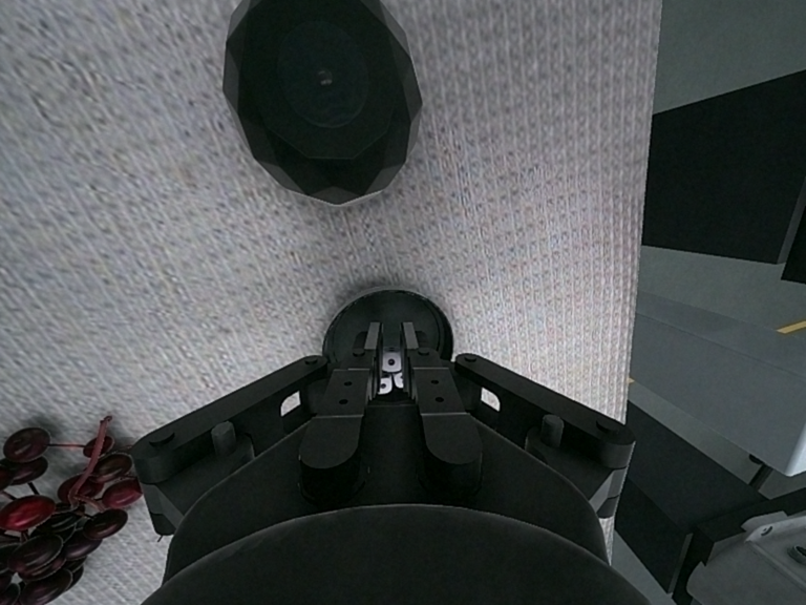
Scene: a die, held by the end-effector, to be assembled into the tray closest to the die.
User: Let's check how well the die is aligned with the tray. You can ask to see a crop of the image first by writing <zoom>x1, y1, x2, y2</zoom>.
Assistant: <zoom>260, 220, 510, 470</zoom>
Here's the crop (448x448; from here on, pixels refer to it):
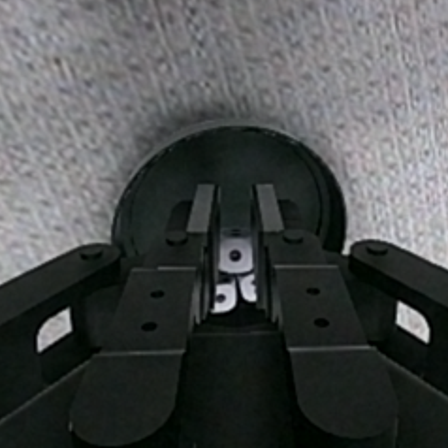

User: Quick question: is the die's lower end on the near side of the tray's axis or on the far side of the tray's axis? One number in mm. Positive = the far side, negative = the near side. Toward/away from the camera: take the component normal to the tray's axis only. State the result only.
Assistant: +0.6

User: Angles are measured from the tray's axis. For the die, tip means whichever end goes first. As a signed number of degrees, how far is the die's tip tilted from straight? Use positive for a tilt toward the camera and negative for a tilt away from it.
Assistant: -12°

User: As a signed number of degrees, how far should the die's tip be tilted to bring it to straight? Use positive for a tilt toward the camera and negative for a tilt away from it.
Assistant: +12°

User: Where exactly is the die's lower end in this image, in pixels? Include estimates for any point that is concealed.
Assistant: [235, 243]

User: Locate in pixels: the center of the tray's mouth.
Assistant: [234, 240]

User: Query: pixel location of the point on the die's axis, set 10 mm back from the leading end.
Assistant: [235, 254]

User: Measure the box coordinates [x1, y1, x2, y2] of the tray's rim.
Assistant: [114, 129, 344, 335]

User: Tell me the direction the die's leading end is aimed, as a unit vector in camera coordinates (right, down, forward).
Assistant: [-0.03, -0.15, 0.99]

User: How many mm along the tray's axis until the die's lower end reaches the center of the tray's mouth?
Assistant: 1.4 mm

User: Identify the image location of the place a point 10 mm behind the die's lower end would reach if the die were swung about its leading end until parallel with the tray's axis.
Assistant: [239, 259]

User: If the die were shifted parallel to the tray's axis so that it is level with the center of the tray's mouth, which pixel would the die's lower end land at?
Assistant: [234, 241]

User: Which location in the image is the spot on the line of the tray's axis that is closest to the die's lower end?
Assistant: [234, 242]
